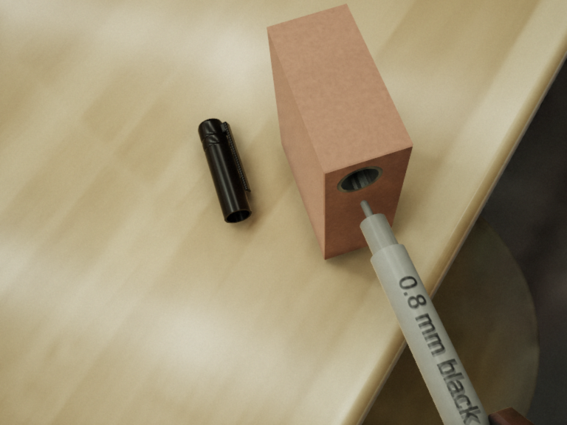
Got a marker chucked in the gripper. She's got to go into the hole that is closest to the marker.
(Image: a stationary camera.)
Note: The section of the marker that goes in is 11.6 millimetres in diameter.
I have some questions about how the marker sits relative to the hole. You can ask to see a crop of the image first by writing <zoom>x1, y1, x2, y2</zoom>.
<zoom>280, 130, 480, 330</zoom>
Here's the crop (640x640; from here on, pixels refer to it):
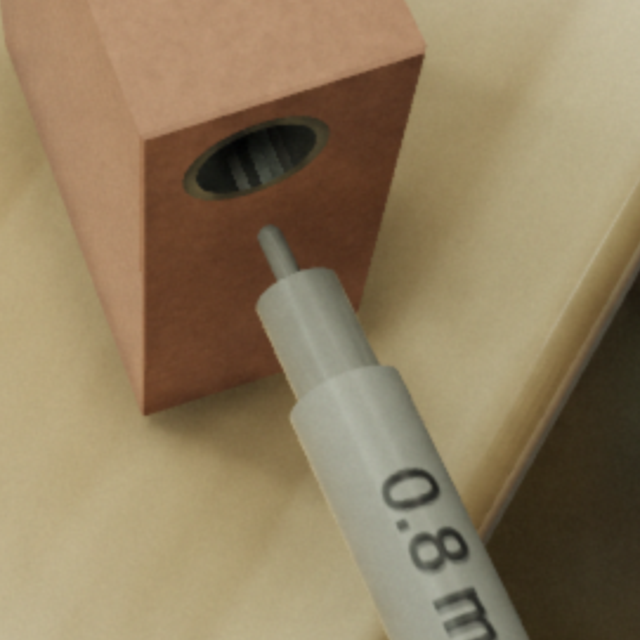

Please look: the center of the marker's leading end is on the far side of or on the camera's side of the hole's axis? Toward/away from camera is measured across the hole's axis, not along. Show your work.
Leading end at (265, 227), hole at (256, 159)
Gap along the axis ≈ 3.2 mm
Pushed straight in, it lands at (254, 200)
Its miss has a component of 37.6 px away from the camera
Scale that way ≈ 3.93 px/mm
Offset = 37.6 / 3.93 = 9.6 mm
Final answer: far side

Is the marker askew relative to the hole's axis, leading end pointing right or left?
left

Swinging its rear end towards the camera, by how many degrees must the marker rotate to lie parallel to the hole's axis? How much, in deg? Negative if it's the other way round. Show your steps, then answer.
If it were straight, the marker would be seen about 68° from end-on
It's seen about 63° from end-on
Its rear end leans 68 - 63 = 5° towards the camera, so its leading end points away from the camera
Final answer: -5
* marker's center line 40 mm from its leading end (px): (427, 572)
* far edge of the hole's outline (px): (265, 182)
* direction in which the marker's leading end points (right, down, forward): [-0.32, -0.82, 0.49]
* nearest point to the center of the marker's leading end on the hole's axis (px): (267, 186)
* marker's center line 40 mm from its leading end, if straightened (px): (414, 587)
